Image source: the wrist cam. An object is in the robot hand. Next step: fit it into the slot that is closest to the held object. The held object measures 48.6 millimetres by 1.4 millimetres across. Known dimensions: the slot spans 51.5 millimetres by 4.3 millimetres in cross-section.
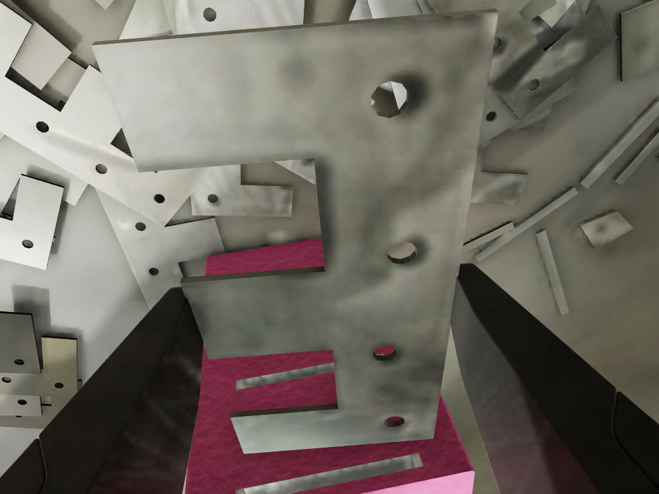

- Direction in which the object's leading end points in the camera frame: [0.06, 0.75, 0.65]

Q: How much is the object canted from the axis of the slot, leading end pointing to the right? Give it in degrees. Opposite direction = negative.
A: -0.7

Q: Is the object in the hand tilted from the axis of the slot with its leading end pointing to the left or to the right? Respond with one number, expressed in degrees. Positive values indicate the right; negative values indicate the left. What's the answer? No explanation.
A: -0.7

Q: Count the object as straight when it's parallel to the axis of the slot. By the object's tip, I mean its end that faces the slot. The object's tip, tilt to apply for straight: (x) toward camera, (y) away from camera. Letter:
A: x

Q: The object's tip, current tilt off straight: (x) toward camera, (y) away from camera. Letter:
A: y
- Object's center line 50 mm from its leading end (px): [324, 314]
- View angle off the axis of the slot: 30.8°

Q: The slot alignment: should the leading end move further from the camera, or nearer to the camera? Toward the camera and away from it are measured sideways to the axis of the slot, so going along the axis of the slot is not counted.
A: Further

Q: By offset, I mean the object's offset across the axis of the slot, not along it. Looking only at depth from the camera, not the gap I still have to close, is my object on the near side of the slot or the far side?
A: It's on the near side.
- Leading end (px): [338, 443]

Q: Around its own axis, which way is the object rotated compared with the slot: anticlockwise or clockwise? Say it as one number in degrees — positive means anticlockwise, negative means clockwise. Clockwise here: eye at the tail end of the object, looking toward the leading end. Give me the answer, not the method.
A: -6.7

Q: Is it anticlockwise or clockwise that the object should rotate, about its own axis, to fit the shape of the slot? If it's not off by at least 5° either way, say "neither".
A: Anticlockwise
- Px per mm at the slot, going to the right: 3.4
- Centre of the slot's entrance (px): [329, 478]
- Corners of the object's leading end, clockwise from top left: [244, 448], [432, 433], [433, 438], [243, 453]
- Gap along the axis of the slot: 26.7 mm
